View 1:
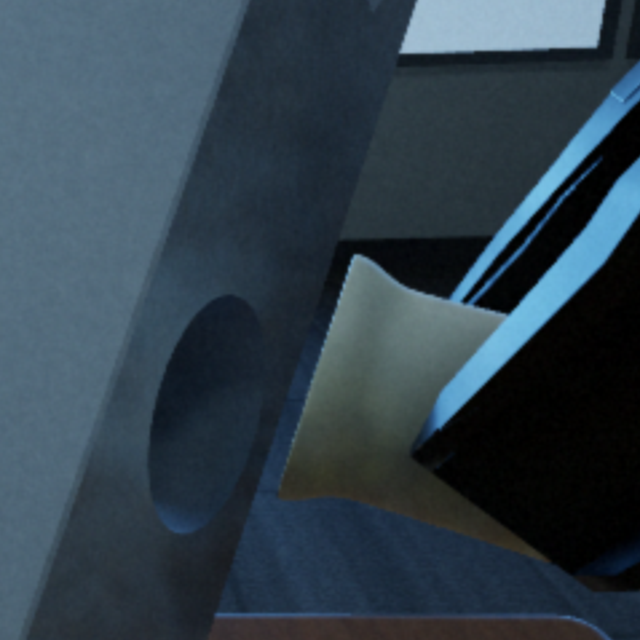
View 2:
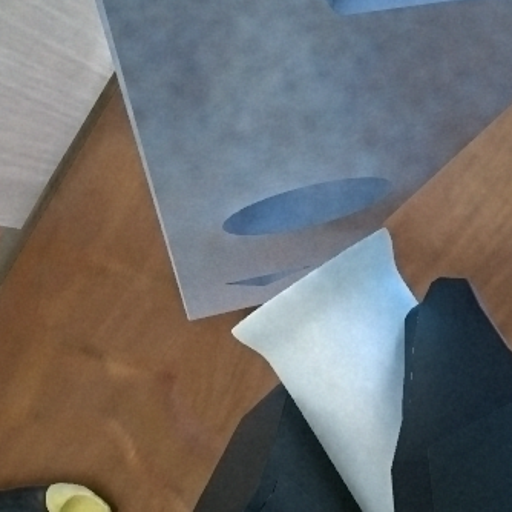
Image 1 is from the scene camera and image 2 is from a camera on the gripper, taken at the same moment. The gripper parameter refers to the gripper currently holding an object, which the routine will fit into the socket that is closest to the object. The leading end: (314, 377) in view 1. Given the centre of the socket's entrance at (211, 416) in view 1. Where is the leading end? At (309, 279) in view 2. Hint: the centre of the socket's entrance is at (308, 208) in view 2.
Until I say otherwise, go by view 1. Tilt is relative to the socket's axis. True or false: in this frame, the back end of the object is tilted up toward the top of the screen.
False

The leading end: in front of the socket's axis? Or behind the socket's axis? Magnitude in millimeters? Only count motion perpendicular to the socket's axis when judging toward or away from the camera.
in front, 3 mm

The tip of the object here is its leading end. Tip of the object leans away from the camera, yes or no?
No

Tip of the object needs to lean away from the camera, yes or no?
Yes

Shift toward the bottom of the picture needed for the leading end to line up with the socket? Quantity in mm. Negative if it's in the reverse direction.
7

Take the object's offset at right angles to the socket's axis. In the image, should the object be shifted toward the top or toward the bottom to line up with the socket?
Toward the bottom
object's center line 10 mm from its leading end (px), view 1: (401, 402)
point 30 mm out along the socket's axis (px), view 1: (456, 471)
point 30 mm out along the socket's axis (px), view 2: (351, 378)
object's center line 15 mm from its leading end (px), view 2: (361, 358)
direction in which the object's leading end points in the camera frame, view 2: [-0.55, -0.82, 0.14]
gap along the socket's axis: 13 mm
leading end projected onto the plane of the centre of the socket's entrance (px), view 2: (290, 203)
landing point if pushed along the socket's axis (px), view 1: (215, 358)

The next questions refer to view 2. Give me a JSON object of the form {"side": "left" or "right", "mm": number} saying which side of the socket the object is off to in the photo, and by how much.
{"side": "left", "mm": 3}

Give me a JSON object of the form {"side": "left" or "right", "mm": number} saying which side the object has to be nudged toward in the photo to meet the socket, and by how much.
{"side": "right", "mm": 3}
